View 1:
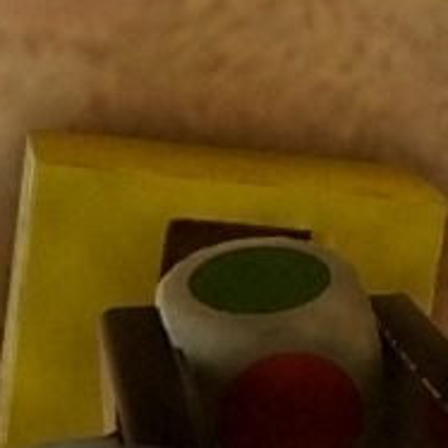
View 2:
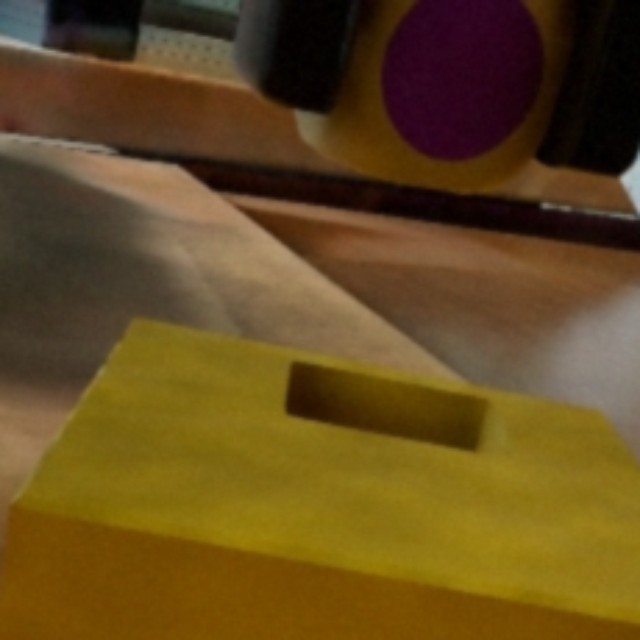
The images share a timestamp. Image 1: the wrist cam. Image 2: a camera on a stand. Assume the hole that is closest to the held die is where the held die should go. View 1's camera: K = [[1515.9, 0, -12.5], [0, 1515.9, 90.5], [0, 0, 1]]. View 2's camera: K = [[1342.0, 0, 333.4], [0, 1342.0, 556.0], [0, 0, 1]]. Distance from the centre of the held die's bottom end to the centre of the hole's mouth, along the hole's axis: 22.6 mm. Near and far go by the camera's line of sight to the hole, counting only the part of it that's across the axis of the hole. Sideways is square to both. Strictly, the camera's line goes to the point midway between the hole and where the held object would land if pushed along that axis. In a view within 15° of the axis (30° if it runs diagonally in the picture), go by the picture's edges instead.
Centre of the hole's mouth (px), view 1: (240, 307)
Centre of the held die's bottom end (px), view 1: (247, 318)
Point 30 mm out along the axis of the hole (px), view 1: (290, 398)
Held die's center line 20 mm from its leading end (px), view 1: (285, 410)
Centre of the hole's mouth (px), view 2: (396, 406)
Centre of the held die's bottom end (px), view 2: (400, 160)
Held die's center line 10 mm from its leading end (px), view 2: (426, 55)
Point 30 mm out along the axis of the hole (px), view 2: (467, 95)
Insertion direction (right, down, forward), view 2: [-0.20, 0.91, 0.36]
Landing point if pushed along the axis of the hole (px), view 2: (352, 383)
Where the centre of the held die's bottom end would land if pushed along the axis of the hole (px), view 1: (214, 258)
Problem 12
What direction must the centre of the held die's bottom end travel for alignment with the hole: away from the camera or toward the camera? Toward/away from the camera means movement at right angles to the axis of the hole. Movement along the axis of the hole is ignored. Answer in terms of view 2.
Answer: Toward
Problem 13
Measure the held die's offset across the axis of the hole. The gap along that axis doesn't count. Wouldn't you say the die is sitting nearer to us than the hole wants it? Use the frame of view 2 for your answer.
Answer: No
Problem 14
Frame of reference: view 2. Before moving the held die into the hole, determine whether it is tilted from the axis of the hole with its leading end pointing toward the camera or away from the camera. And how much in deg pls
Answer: Away, 8°
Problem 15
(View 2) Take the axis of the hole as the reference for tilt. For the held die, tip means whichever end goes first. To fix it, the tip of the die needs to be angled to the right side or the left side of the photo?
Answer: It needs to be angled to the right side.
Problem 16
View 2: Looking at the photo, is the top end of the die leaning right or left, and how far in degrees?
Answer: Right, 2°
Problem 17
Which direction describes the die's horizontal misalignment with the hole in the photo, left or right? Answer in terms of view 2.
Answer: Left
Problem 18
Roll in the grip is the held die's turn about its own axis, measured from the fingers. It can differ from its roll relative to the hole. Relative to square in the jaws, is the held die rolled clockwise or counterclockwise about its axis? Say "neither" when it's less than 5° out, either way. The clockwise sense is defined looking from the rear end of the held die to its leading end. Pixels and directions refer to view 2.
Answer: Counterclockwise
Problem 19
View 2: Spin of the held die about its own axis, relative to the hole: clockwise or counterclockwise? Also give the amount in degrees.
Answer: Counterclockwise, 15°
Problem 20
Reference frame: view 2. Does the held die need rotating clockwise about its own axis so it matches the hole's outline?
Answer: Yes
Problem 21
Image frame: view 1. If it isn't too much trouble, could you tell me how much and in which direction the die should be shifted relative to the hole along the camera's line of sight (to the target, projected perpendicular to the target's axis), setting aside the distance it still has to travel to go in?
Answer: 7.5 mm away from the camera
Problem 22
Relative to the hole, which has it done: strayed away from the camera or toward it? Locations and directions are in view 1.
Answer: toward
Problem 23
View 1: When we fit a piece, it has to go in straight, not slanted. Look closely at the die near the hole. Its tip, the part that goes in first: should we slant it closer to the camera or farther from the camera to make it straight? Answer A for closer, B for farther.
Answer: B
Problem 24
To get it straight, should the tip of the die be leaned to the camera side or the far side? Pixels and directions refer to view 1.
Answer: Lean it 7° to the far side.
